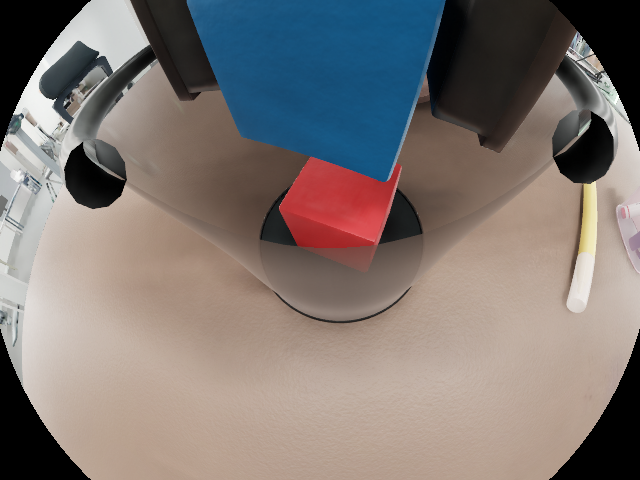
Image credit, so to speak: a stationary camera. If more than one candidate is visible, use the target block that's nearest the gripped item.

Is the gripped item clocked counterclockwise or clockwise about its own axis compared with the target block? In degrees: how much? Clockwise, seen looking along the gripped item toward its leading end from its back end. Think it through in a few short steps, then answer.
Across its leading end, its midline runs from [277, 97] to [406, 132]
Matched to the target block, that would run from [277, 97] to [407, 131]
So it's rolled about 1° clockwise
=> 1° clockwise
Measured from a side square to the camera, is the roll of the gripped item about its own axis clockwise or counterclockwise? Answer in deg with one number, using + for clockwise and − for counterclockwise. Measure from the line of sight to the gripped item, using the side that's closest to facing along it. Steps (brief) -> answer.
Across its leading end, its midline runs from [277, 97] to [406, 132]
Square to the camera, that would run from [268, 111] to [407, 115]
So it's rolled about 22° clockwise
=> 22
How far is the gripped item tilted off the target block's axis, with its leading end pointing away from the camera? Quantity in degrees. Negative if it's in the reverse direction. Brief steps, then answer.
Leading end at [337, 110]
20 mm back along its center line: [338, 35]
If it were straight, that would be at [330, 33]
The difference has a component of 1.7 px towards the camera
At about 1.15 px/mm, that's 1.7 / 1.15 = 1.5 mm
Its back end leans asin(1.5 / 20) = 4° that way, so its leading end points away from the camera
=> 4
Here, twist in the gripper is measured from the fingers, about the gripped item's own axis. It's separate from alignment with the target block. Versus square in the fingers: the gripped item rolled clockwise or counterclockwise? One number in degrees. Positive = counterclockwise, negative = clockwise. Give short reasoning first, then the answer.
Across its leading end, its midline runs from [277, 97] to [406, 132]
Square in the fingers, that would run from [272, 103] to [408, 125]
So it's rolled about 10° clockwise
=> -10
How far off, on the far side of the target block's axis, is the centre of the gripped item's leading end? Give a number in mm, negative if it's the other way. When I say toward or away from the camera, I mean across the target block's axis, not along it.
-0.6
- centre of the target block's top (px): [343, 183]
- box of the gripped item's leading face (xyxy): [239, 69, 418, 187]
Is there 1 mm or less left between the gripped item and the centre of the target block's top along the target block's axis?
no
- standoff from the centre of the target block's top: 30.6 mm
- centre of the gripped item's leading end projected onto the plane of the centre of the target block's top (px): [342, 184]
